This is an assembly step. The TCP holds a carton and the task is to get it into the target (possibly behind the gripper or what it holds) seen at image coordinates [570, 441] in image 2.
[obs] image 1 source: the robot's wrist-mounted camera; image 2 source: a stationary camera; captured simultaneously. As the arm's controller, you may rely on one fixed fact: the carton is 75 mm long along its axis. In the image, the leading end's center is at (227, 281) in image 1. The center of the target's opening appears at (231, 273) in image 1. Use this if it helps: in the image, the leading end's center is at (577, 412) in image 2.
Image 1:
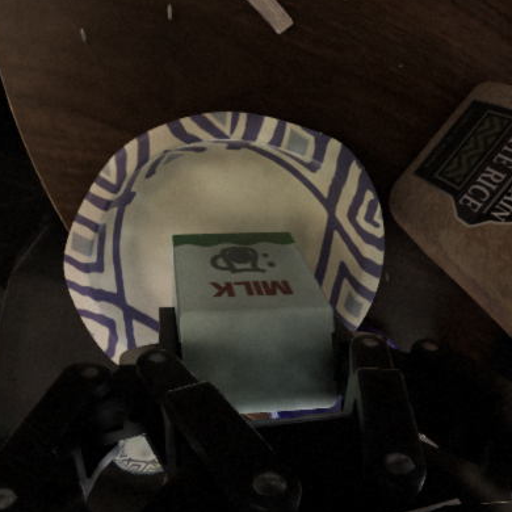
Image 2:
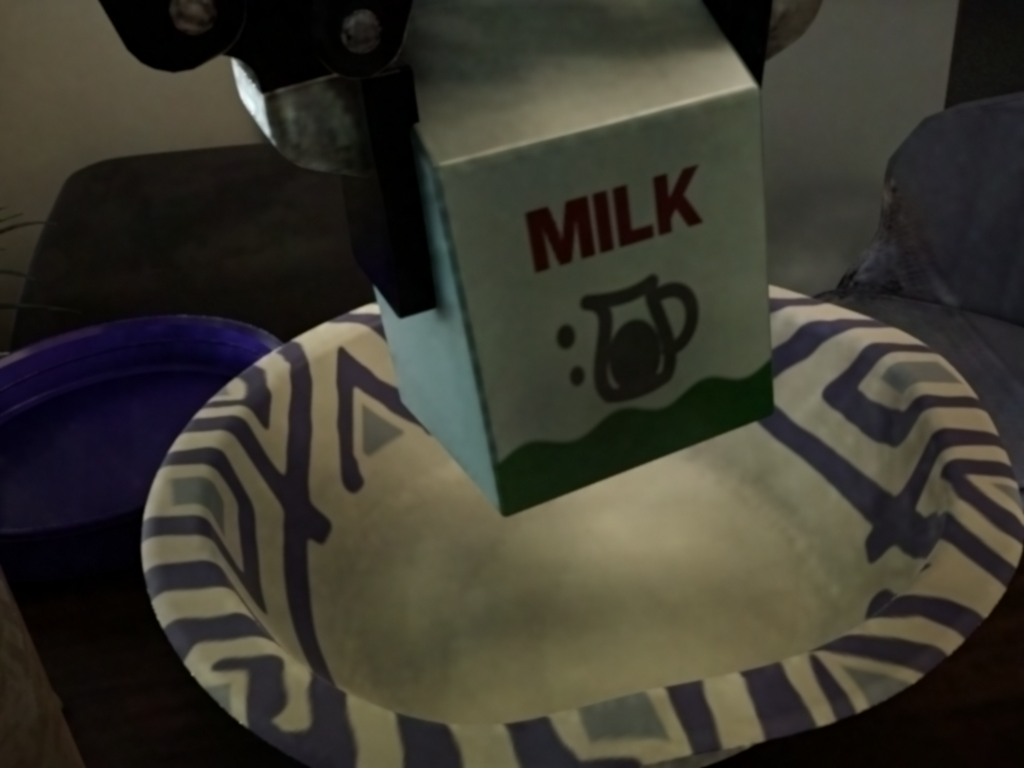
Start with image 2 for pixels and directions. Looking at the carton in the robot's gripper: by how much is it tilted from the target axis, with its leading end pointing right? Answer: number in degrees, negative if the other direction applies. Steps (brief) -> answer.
Leading end at (577, 412)
50 mm back along its center line: (536, 136)
If it were straight, that would be at (561, 140)
The difference has a component of 25.3 px left
At about 6.41 px/mm, that's 25.3 / 6.41 = 3.9 mm
Its back end leans asin(3.9 / 50) = 4° that way, so its leading end points right
So: 4

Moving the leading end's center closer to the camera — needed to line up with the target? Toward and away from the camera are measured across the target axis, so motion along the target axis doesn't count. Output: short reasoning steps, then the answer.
Image 2: leading end at (577, 412), target at (570, 441)
Image 1: leading end at (227, 281), target at (231, 273)
Let g be the gap along the axis, d the offset away from image 2's camera, and s the offset to the right in image 2
s ≈ 1.4 mm
In image 2 it looks 5.0 mm out along the axis: 0.83 g + 0.56 d = 5.0
In image 1 it looks -2.5 mm across the axis (right is positive): -0.67 d - 0.74 s = -2.5
Solving: g = 4.5 mm, d = 2.2 mm
So: yes

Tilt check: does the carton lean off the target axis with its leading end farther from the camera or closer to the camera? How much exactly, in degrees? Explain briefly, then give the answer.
If it were straight, the carton would be seen about 57° from end-on
It's seen about 62° from end-on
Its back end leans 62 - 57 = 5° farther from the camera, so its leading end points closer to the camera
So: 5 deg closer

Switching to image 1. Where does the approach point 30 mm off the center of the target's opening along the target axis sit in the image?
(240, 307)

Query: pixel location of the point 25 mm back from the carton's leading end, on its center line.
(236, 315)

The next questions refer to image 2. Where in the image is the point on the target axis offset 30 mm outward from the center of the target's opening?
(561, 290)

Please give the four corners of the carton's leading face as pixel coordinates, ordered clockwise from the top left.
(401, 406), (628, 329), (778, 420), (505, 527)

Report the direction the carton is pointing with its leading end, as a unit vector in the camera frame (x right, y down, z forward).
[0.16, 0.88, 0.44]

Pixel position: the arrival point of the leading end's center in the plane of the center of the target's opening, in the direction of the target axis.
(578, 434)

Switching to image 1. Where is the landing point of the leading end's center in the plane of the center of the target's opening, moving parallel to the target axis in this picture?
(226, 276)
